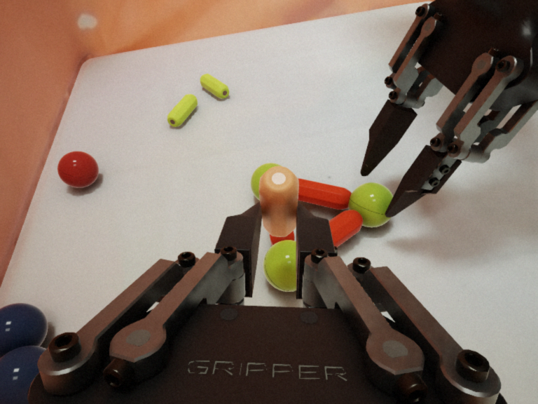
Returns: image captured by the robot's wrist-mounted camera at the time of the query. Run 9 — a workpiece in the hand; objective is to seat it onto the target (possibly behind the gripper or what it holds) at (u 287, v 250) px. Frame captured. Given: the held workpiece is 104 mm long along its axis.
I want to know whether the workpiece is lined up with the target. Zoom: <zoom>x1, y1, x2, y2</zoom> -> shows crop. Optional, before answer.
<zoom>220, 190, 330, 300</zoom>
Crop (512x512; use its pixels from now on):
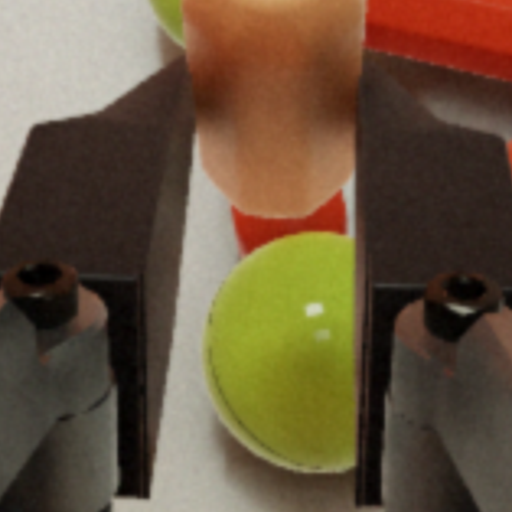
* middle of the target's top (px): (313, 280)
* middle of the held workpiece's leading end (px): (281, 247)
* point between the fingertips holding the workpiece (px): (276, 78)
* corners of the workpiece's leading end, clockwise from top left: (172, 241), (286, 147), (390, 252), (274, 352)
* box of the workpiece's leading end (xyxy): [172, 147, 390, 352]
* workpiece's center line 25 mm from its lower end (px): (278, 172)
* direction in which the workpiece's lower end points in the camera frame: [0.04, 0.46, 0.89]
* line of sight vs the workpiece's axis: 21.0°
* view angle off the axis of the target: 36.3°
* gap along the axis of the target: 10.7 mm
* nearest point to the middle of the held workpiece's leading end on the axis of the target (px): (309, 233)
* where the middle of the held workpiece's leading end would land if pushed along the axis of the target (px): (285, 294)
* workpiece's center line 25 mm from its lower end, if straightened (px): (268, 122)
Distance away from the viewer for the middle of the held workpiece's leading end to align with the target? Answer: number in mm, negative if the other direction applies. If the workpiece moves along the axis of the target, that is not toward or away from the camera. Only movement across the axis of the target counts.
2.0
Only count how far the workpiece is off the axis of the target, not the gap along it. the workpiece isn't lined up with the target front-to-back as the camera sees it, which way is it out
forward, toward the camera
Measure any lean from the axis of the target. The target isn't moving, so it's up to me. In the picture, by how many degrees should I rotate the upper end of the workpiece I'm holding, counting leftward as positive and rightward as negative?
1.7°
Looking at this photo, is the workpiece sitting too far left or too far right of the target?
It's sitting too far left.
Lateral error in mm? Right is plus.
-3.9 mm
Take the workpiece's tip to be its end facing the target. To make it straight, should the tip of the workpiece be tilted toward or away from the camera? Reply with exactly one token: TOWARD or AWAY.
TOWARD
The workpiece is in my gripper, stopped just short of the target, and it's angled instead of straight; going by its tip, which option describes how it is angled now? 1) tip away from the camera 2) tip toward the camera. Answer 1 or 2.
1
